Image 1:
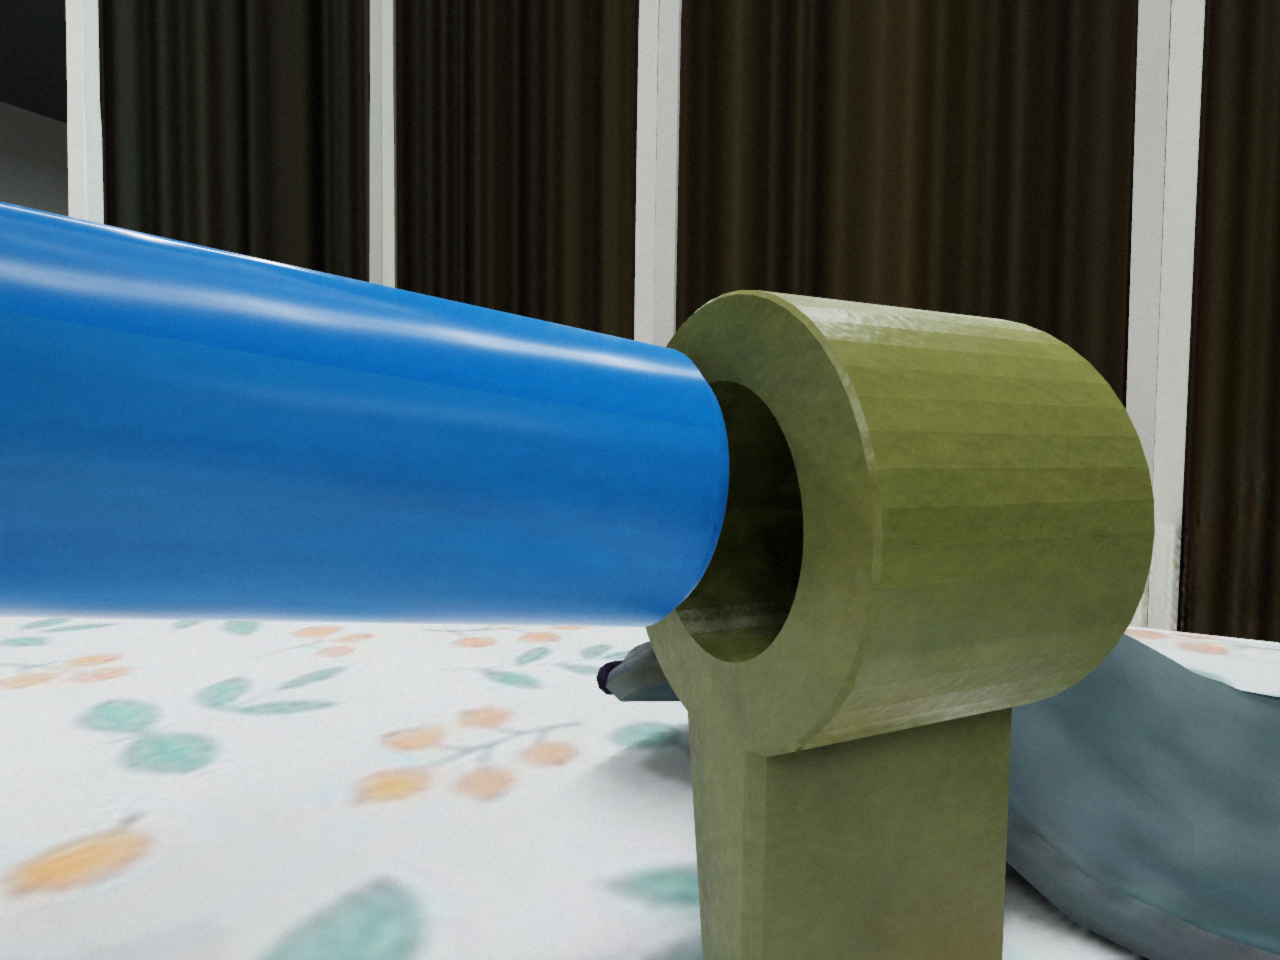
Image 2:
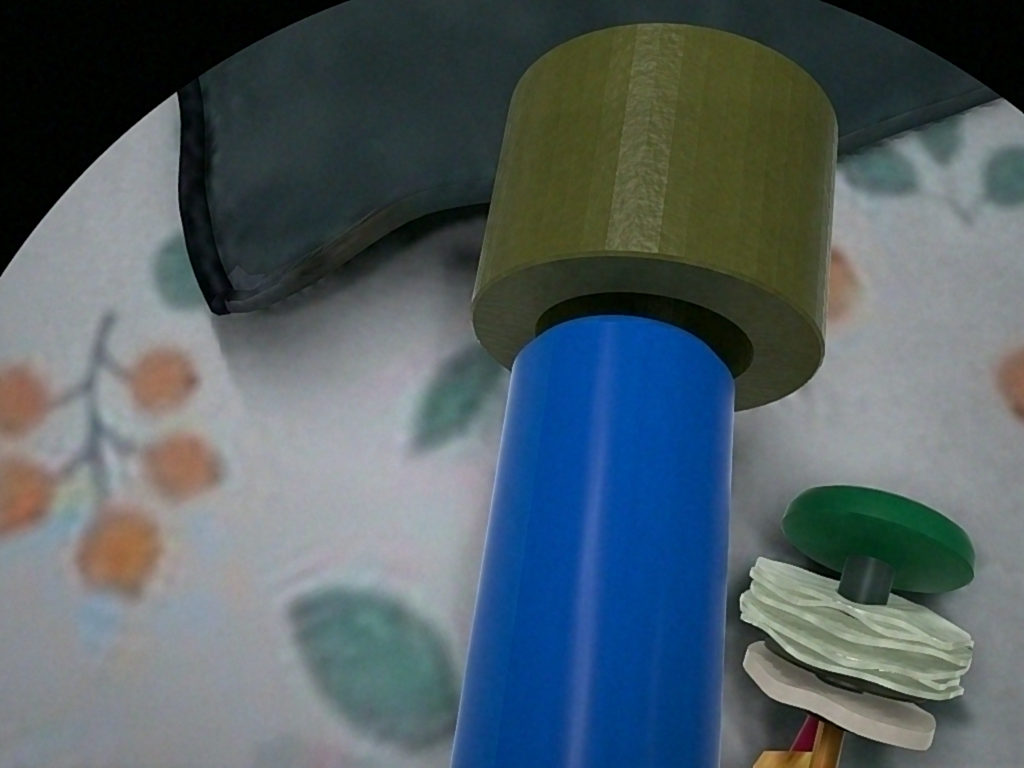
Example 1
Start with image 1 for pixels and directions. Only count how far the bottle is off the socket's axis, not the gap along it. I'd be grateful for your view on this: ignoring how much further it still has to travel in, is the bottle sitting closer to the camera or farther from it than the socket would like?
farther

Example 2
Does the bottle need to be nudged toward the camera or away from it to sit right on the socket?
Toward it

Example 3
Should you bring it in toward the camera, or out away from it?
In toward the camera

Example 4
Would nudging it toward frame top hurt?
Yes

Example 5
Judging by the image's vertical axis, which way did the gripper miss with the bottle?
Up

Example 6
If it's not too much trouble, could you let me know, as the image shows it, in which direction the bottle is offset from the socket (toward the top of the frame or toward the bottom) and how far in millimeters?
Toward the top of the frame, 4.3 mm

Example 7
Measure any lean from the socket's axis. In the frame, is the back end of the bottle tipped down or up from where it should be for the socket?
up

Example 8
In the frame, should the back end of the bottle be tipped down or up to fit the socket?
down

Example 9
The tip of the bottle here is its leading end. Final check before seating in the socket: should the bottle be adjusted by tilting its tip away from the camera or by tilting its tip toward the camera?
It should be adjusted by tilting its tip 2.3° toward the camera.

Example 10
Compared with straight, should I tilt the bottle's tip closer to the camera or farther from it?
Closer to the camera.

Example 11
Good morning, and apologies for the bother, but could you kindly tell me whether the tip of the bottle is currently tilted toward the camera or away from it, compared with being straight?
Away
